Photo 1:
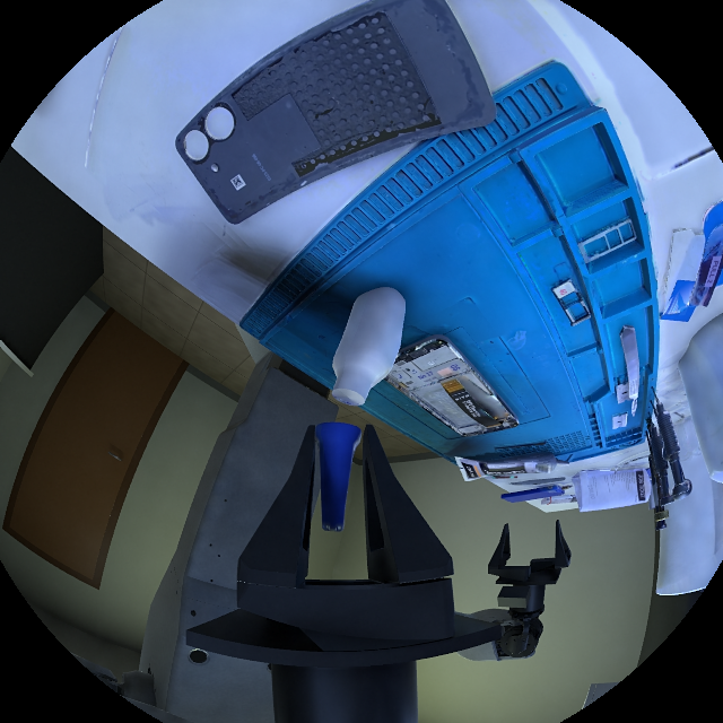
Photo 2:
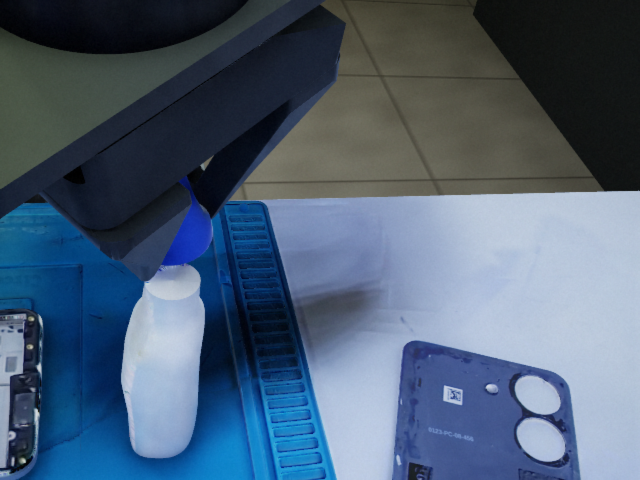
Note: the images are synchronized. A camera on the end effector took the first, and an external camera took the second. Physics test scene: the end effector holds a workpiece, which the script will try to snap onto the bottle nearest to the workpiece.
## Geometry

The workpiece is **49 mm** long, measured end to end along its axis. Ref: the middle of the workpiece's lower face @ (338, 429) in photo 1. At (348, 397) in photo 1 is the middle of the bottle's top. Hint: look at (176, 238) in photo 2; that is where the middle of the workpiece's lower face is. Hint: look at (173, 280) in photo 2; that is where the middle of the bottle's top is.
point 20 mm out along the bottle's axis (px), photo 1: (338, 432)
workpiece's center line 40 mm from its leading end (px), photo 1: (332, 511)
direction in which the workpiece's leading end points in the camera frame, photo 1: [0.04, -0.85, 0.53]
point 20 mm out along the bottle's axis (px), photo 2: (174, 234)
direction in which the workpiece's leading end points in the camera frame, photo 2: [0.00, 0.66, 0.75]
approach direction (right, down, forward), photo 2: [-0.16, 0.73, 0.67]
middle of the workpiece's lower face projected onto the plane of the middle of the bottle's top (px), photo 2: (174, 280)
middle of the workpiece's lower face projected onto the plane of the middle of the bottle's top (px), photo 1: (347, 397)
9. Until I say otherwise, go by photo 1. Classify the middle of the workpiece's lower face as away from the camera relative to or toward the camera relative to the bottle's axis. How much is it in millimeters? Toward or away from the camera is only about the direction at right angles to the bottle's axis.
toward, 0.3 mm
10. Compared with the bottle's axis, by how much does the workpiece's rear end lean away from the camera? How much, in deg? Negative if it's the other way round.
2
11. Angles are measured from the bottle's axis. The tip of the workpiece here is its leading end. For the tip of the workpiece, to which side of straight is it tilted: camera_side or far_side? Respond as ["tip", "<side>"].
["tip", "camera_side"]
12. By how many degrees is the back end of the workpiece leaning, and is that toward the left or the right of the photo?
11°, toward the right.
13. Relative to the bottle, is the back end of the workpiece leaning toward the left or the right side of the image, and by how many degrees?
Toward the right side, 11 degrees
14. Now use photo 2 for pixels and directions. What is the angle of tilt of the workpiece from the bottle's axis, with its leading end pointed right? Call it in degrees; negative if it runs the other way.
10
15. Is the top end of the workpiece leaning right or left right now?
Left
